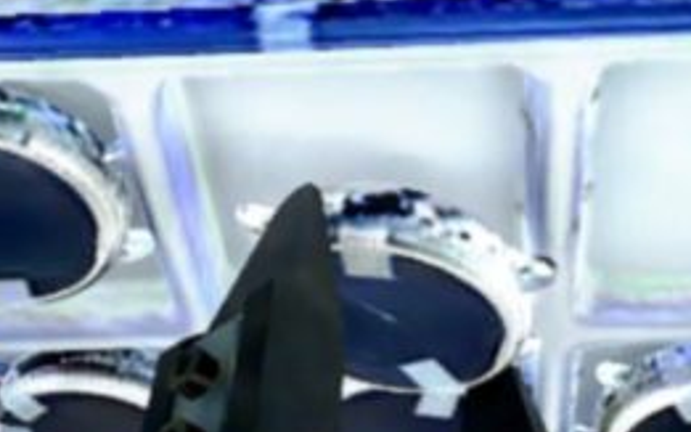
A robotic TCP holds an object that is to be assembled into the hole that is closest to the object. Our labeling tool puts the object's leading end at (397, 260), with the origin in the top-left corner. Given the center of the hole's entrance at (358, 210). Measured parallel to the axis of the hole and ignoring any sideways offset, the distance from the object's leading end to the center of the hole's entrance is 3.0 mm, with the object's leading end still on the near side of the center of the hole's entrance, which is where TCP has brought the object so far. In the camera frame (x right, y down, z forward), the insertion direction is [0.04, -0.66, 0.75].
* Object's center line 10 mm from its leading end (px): (385, 312)
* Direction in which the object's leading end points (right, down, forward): [0.19, -0.69, 0.69]
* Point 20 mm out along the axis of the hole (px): (349, 311)
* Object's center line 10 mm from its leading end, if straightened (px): (395, 310)
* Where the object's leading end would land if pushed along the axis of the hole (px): (398, 247)
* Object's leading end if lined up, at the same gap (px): (357, 224)
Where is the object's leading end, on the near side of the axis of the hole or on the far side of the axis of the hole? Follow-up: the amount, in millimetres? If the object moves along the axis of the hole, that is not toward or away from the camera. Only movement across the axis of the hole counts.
8.1 mm to the far side
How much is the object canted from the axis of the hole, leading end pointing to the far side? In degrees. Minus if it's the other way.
-4.4
